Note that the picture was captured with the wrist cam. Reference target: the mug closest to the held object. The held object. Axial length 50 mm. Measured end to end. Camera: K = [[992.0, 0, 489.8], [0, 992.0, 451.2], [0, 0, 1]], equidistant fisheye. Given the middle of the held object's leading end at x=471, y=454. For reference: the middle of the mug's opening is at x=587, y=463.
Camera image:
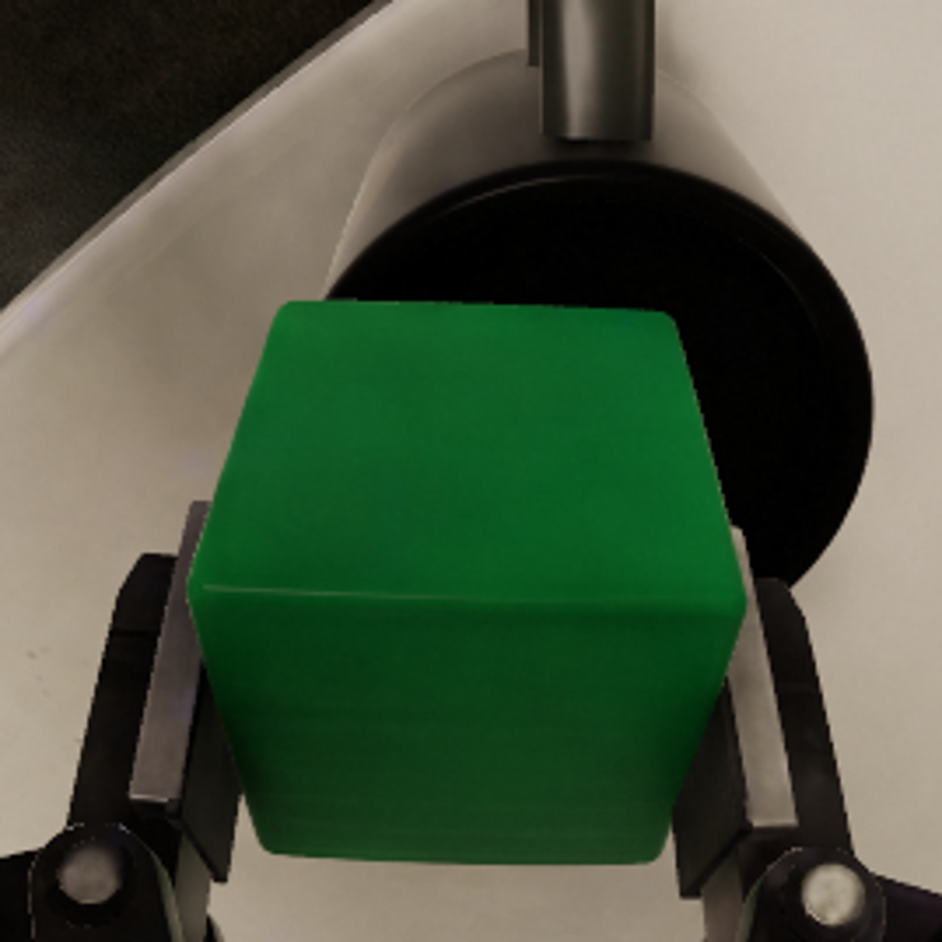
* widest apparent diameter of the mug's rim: 536 px
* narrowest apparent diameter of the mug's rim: 455 px
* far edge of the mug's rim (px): x=586, y=660
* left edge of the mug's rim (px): x=317, y=474
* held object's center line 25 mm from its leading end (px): x=468, y=587
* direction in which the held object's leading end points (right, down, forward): [0.00, -0.63, 0.78]
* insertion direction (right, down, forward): [0.01, -0.53, 0.85]
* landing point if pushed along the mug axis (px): x=472, y=440
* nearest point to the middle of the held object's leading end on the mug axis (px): x=589, y=477
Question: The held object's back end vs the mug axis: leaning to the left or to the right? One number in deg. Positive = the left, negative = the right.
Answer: -0.1
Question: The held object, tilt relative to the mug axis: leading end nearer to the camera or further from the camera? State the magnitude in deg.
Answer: nearer, 7.0°
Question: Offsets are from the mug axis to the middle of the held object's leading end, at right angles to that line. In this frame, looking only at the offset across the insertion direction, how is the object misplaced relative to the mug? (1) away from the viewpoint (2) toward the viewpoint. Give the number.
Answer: 2
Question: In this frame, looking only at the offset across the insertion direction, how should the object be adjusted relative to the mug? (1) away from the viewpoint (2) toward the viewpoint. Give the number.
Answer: 1
